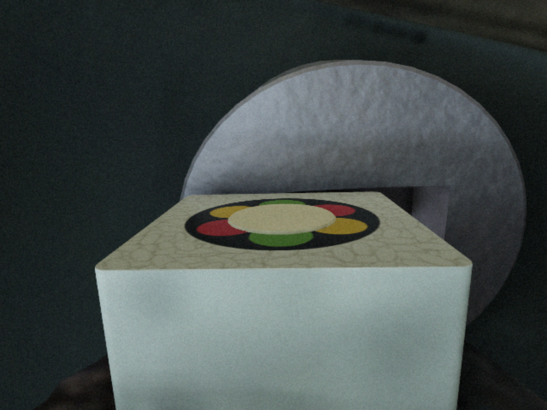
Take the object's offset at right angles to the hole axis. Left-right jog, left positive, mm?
-13.0 mm

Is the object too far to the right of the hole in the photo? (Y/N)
N

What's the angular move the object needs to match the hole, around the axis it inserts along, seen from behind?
2 degrees counterclockwise

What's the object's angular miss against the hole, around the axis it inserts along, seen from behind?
2 degrees clockwise

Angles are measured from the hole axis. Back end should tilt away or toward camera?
away

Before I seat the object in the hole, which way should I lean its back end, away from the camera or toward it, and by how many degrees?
Away from the camera, by 9 degrees.

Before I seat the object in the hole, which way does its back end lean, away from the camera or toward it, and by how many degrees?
Toward the camera, by 9 degrees.

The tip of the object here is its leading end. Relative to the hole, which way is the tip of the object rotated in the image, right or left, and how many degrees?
Left, 3 degrees

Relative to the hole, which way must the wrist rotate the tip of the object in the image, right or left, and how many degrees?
Right, 3 degrees

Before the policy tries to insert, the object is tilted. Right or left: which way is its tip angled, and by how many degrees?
Left, 3 degrees

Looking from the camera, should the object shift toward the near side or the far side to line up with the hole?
Far side

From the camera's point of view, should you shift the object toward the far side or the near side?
The far side

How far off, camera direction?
4.0 mm too close to the camera.
